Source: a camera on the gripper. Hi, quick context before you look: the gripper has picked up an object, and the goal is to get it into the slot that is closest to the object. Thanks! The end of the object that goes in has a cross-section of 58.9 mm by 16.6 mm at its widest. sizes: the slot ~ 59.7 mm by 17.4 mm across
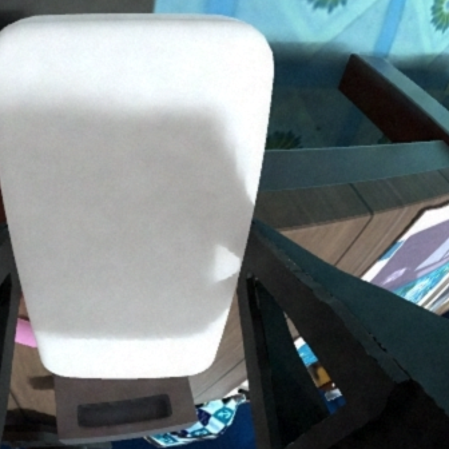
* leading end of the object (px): [127, 362]
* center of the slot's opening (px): [124, 412]
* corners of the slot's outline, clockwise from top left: [76, 404], [168, 392], [173, 416], [78, 428]
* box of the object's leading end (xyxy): [56, 343, 199, 377]
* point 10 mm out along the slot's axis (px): [124, 409]
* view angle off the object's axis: 30°
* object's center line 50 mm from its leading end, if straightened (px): [130, 307]
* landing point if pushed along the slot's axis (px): [124, 412]
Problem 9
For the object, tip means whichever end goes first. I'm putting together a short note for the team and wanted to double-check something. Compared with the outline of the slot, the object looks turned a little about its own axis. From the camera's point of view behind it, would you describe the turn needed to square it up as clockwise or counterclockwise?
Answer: Counterclockwise
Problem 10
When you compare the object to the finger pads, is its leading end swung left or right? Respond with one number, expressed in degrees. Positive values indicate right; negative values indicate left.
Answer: 0
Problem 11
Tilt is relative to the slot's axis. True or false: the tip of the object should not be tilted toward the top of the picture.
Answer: False
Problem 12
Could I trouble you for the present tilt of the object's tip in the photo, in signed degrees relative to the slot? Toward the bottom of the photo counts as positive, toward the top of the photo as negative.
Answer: +13°
